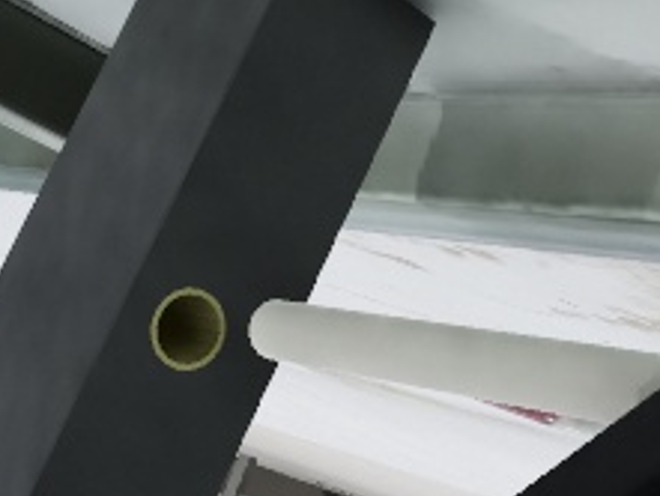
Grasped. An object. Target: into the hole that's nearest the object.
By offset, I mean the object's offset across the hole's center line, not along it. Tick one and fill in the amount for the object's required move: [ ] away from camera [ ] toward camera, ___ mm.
Away from camera, 7 mm
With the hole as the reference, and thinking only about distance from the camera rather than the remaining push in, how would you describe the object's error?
Closer to the camera than the target
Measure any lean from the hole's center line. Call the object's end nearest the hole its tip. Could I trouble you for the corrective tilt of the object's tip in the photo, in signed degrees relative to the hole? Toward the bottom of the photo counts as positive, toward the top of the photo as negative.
-2°
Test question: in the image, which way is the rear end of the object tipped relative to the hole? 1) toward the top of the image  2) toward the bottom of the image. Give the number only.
1
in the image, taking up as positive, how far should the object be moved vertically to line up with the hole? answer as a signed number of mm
-2 mm
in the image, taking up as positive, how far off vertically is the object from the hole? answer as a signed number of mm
+2 mm
